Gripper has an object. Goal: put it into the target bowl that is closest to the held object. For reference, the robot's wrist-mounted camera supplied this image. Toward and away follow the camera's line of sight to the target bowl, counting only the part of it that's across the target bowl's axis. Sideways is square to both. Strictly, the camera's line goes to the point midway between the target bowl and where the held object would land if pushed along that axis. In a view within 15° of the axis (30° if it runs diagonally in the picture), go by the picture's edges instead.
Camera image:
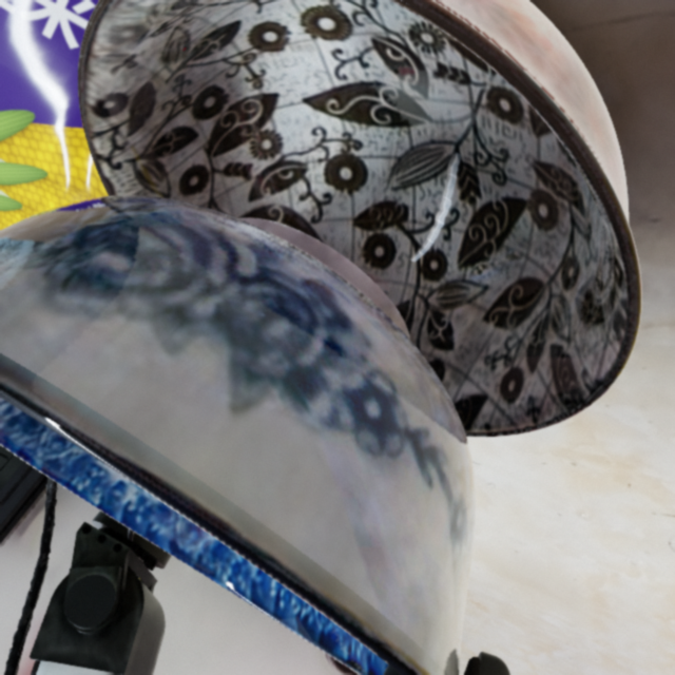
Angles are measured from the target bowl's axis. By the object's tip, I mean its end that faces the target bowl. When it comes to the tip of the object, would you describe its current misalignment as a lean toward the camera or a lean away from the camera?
Toward

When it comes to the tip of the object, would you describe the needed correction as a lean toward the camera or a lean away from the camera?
Away

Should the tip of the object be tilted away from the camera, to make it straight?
Yes

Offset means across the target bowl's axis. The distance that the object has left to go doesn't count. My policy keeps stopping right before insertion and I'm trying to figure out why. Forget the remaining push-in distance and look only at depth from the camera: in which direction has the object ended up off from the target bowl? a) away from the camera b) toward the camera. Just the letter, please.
a
